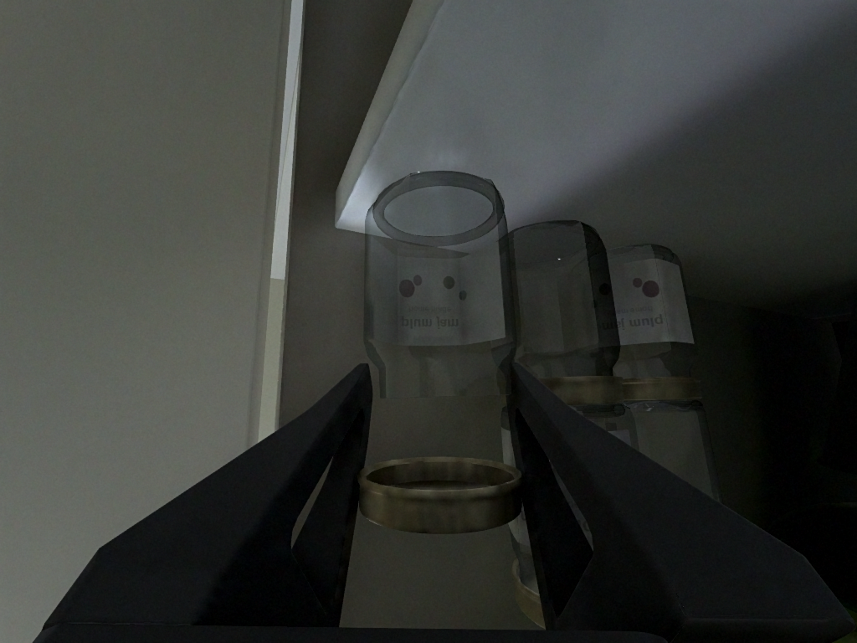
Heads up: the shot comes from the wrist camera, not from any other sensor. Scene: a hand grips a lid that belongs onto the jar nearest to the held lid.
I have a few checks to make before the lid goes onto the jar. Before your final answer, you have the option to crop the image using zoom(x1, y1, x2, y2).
zoom(320, 270, 610, 560)
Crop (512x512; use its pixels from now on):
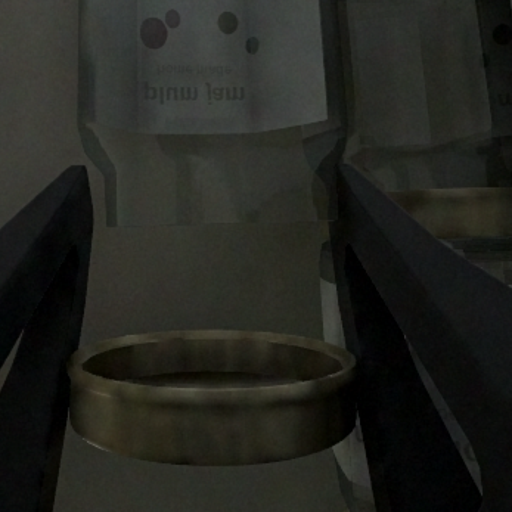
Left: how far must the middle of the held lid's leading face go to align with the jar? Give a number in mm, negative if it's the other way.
-2.4
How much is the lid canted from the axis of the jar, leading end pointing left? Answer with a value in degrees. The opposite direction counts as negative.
-1
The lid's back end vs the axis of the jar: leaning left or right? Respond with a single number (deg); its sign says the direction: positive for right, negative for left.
-1
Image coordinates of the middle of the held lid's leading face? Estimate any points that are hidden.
(211, 352)
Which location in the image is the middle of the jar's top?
(221, 224)
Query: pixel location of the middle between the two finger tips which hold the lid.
(209, 188)
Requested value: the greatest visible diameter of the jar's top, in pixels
231 px
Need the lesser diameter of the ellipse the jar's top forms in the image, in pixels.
2 px
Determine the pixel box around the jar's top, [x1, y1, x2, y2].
[106, 221, 337, 227]
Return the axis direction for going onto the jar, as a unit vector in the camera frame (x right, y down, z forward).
[-0.03, -0.98, 0.22]
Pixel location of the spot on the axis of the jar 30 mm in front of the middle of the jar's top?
(227, 405)
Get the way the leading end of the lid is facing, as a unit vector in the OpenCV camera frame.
[0.00, -0.98, 0.21]
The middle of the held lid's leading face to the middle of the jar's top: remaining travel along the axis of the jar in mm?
21.2 mm
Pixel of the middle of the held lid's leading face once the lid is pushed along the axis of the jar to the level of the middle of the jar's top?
(207, 224)
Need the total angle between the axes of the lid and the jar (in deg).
1°
